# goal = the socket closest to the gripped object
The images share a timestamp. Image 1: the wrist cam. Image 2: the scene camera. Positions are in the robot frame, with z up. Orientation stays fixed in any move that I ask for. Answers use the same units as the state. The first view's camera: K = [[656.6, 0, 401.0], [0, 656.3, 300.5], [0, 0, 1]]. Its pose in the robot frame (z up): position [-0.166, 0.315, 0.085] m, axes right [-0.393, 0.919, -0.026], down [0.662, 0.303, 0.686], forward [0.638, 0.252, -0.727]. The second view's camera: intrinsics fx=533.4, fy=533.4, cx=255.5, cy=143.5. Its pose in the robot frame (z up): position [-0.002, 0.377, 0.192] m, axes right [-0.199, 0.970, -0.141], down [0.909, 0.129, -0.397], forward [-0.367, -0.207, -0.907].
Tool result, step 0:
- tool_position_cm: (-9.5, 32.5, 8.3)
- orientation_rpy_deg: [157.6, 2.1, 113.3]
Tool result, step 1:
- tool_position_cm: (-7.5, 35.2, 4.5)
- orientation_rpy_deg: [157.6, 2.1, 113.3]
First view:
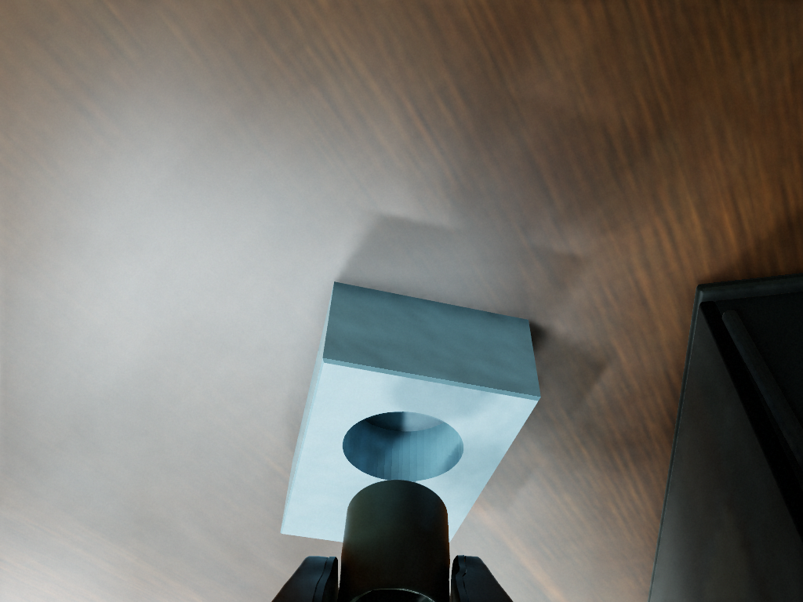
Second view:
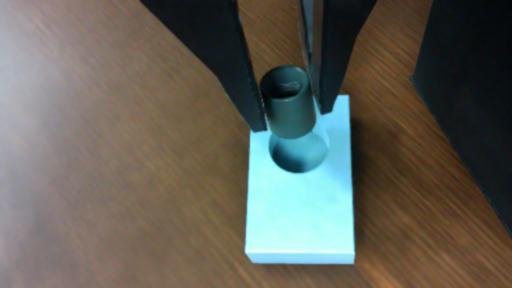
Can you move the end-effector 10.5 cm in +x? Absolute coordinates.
(3.0, 35.2, 4.5)
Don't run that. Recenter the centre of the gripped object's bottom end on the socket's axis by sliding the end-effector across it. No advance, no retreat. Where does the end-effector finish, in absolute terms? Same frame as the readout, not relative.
(-7.3, 35.3, 4.5)
